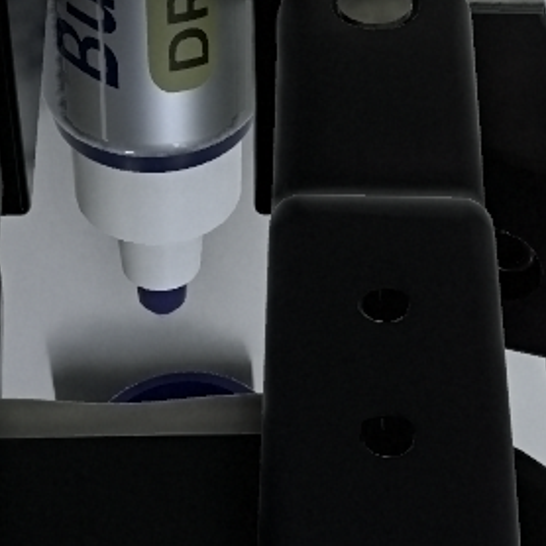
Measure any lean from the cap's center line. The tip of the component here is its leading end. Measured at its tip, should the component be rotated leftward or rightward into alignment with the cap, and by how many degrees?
Rightward, 4°
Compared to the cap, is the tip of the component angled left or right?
Left.
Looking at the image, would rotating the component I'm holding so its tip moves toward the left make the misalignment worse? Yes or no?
Yes
